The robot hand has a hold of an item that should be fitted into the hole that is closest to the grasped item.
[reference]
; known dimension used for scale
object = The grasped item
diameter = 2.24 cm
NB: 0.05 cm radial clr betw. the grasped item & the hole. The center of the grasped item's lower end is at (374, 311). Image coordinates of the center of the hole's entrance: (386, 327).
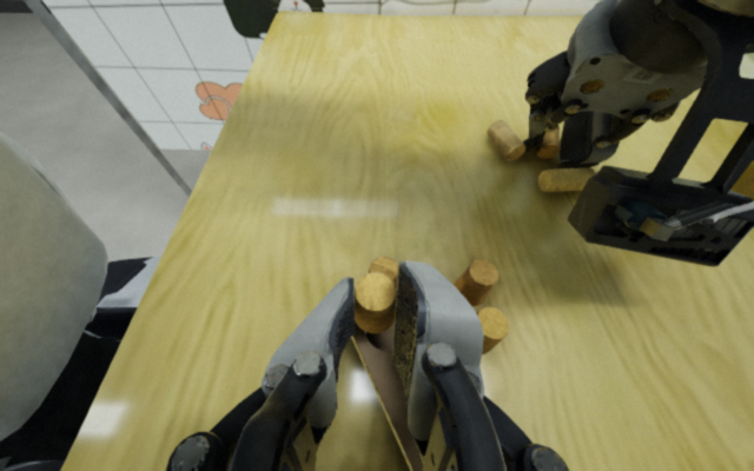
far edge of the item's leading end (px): (376, 291)
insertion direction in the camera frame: [-0.01, 0.54, 0.84]

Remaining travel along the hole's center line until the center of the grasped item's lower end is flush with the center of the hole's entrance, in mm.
Hard to tell from nearly end-on: about 7 to 24 mm. A look from the side would settle it.
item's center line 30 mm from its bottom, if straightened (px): (375, 289)
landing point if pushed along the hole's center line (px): (374, 318)

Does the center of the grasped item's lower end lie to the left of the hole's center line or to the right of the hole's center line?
left

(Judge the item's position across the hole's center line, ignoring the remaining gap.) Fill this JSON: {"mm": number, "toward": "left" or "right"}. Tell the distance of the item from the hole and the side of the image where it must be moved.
{"mm": 7, "toward": "right"}

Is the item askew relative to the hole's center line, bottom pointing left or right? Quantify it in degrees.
left, 0.6 deg

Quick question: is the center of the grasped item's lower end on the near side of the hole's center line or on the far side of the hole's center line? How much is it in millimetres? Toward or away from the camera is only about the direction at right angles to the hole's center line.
far side, 5 mm

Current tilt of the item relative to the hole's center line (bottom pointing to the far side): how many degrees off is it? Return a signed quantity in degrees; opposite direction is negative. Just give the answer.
+1.3

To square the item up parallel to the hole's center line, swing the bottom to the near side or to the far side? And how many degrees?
near side, 1.3 deg
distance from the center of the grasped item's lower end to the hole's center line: 8 mm
